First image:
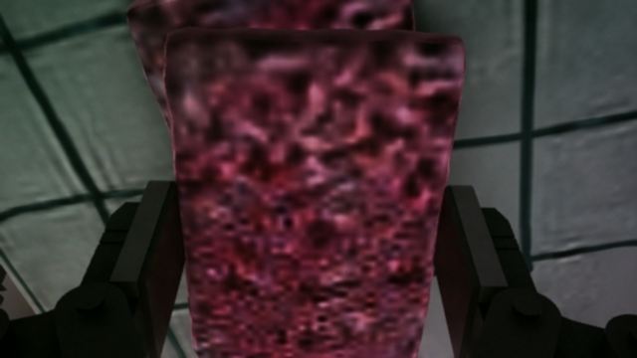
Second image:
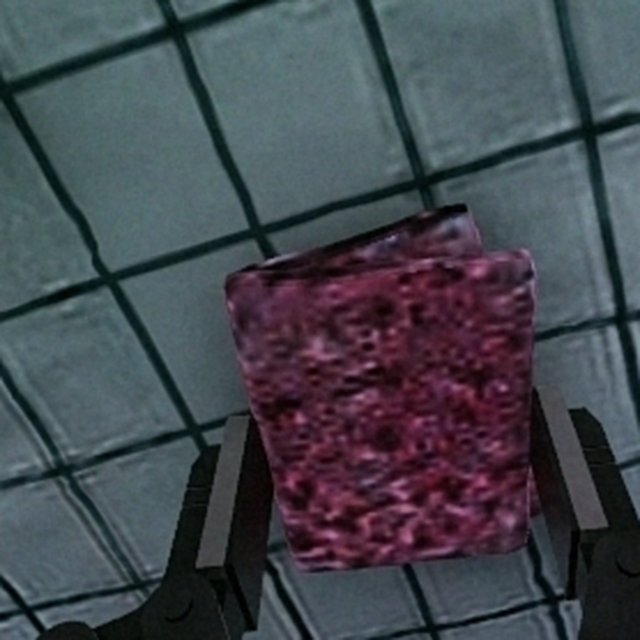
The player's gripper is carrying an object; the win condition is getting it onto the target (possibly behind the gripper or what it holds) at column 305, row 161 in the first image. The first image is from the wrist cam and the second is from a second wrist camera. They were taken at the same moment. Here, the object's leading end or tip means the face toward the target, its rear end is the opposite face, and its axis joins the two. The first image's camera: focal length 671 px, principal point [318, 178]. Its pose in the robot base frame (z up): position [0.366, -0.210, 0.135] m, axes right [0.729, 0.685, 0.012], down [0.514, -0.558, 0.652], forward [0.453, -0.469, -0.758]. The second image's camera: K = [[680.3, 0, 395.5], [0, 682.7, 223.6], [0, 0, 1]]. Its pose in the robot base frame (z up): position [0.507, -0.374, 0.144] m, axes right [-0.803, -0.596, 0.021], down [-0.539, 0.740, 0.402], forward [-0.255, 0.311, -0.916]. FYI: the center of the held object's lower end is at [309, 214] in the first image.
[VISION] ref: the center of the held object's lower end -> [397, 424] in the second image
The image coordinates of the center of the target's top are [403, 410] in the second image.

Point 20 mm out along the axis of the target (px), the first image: [305, 217]
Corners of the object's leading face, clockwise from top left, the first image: [160, 21], [466, 29], [417, 353], [195, 349]
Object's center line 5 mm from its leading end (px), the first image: [309, 227]
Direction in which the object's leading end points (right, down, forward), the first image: [0.00, -0.55, 0.84]
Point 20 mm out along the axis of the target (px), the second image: [405, 469]
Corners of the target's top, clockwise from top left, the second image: [212, 285], [472, 207], [562, 515], [349, 568]
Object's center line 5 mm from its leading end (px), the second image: [398, 441]
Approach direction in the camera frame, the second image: [-0.02, -0.40, 0.92]
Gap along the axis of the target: 0.0123 m
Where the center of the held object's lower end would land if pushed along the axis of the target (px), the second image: [396, 391]
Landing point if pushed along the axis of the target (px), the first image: [309, 180]
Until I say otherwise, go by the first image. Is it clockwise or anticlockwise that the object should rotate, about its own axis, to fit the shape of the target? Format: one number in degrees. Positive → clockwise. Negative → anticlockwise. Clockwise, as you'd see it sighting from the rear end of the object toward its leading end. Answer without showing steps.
-12
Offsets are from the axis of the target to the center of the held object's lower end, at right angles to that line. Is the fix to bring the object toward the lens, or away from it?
Toward the lens, 6.3 mm.
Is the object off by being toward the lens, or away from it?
Away from the lens, 6.3 mm.
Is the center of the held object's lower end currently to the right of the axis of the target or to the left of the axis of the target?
Right
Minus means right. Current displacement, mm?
-1.1 mm
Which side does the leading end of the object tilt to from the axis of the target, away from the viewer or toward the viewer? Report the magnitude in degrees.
8° away
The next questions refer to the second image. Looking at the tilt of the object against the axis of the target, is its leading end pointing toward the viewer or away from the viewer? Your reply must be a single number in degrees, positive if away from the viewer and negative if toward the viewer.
-8
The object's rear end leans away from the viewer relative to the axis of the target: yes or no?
Yes
